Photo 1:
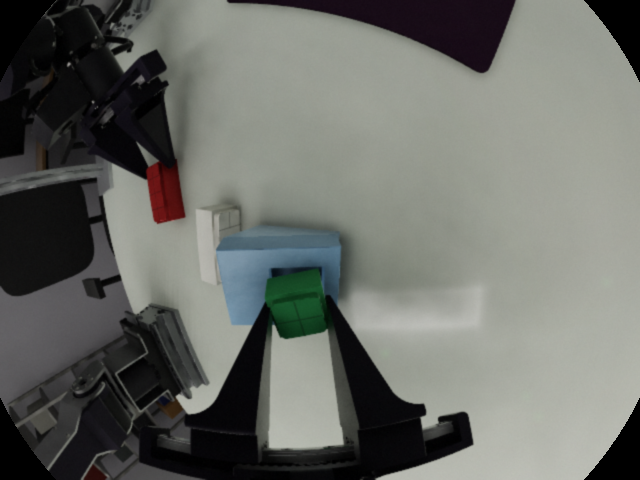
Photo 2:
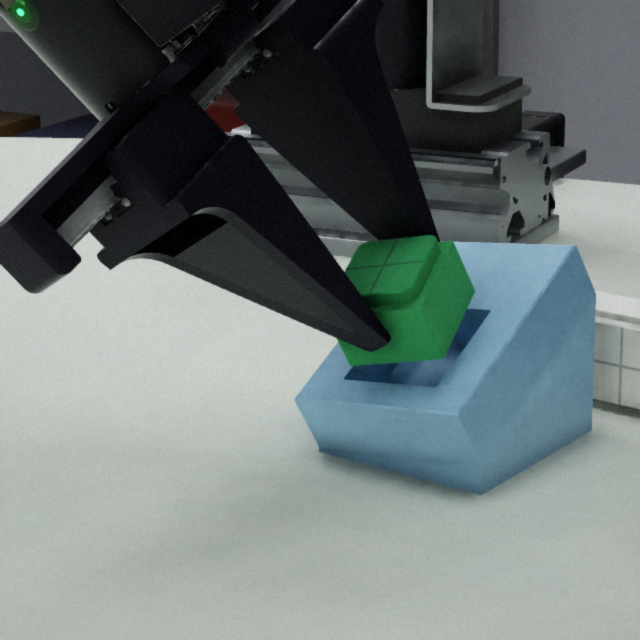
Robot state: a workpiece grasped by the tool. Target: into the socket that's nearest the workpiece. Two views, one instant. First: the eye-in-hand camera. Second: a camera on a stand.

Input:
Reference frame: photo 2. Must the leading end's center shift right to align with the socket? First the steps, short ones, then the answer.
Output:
Leading end at (412, 328), socket at (417, 344)
Gap along the axis ≈ 7.0 mm
Pushed straight in, it lands at (421, 345)
Its miss has a component of 3.2 px right
Scale that way ≈ 3.34 px/mm
Offset = 3.2 / 3.34 = 1.0 mm
Answer: No
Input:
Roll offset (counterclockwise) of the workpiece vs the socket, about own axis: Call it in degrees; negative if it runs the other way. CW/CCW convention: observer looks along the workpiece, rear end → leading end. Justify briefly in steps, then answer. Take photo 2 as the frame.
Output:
Across its leading end, its midline runs from (366, 332) to (460, 324)
Matched to the socket, that would run from (370, 325) to (456, 331)
So it's rolled about 11° counterclockwise
Answer: 11
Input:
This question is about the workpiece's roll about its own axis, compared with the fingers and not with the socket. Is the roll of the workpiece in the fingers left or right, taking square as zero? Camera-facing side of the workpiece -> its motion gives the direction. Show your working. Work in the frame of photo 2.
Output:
Across its leading end, its midline runs from (366, 332) to (460, 324)
Square in the fingers, that would run from (371, 324) to (455, 331)
So it's rolled about 13° right
Answer: Right
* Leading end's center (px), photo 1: (298, 294)
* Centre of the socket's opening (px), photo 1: (297, 290)
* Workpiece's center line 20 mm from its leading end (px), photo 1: (299, 315)
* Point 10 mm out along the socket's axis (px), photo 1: (298, 299)
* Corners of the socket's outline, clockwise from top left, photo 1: (268, 268), (324, 266), (323, 309), (273, 312)
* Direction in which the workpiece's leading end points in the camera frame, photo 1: [-0.10, -0.39, 0.92]
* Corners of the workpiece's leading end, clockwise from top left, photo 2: (383, 298), (476, 290), (444, 359), (348, 366)
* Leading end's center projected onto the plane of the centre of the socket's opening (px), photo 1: (297, 288)
